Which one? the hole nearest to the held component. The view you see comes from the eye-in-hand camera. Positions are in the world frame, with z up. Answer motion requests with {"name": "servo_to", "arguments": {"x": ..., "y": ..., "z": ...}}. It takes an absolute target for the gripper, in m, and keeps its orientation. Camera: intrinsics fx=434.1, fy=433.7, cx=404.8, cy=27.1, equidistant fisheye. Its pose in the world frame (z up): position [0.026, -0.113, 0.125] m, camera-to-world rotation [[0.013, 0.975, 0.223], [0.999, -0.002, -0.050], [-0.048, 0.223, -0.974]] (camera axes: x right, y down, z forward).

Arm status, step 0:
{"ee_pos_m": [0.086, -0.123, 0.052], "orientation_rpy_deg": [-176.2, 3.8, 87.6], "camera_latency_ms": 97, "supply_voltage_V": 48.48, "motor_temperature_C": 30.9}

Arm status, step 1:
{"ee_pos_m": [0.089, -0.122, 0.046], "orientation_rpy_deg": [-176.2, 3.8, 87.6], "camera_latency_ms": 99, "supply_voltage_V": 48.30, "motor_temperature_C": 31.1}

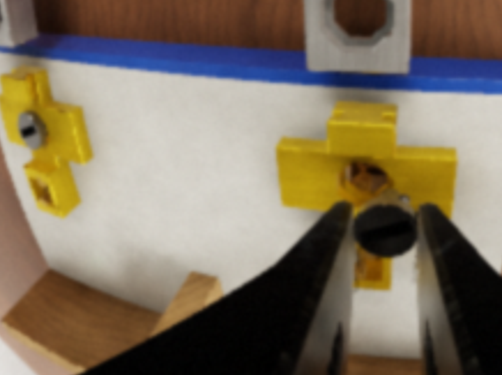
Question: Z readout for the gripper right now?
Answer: 0.046 m
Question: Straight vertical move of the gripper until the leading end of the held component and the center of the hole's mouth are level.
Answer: {"name": "servo_to", "arguments": {"x": 0.089, "y": -0.122, "z": 0.043}}
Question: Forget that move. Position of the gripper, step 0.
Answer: [0.086, -0.123, 0.052]
